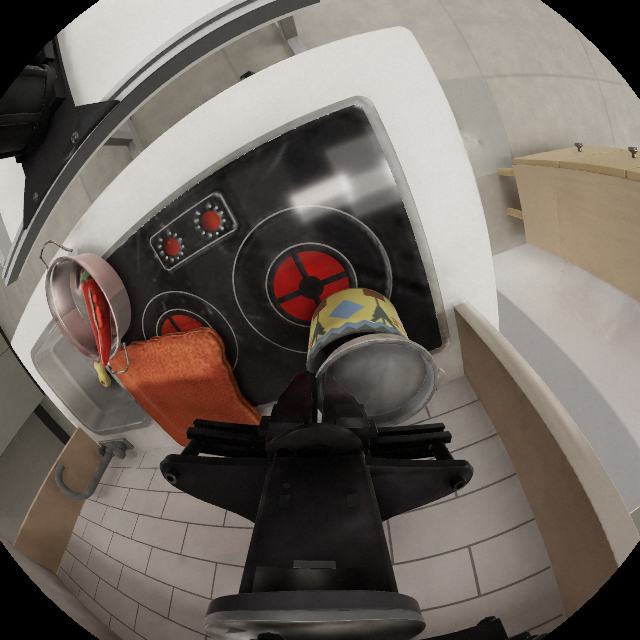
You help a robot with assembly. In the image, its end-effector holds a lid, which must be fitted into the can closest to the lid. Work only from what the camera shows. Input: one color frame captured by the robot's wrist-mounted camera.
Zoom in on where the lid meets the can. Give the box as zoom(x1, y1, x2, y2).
zoom(240, 280, 490, 530)
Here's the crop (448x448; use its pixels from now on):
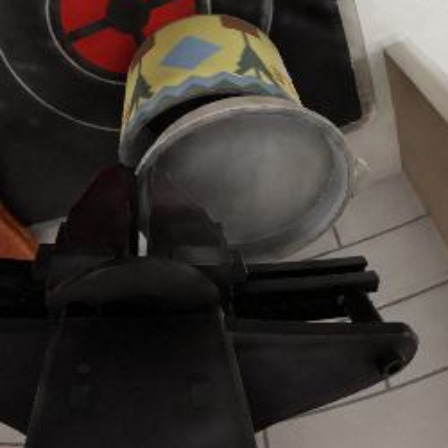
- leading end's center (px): [241, 177]
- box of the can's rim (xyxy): [124, 94, 311, 236]
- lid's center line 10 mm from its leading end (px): [246, 201]
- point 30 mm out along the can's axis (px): [229, 249]
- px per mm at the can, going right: 3.2
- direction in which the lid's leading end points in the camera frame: [0.01, -0.50, 0.87]
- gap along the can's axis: 6 mm
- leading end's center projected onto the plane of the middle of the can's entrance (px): [238, 164]
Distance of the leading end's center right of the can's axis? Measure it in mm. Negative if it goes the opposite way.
6
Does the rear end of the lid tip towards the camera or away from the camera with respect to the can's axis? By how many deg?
0°
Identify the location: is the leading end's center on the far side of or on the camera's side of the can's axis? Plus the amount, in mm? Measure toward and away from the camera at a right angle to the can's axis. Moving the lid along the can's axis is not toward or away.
camera's side, 3 mm
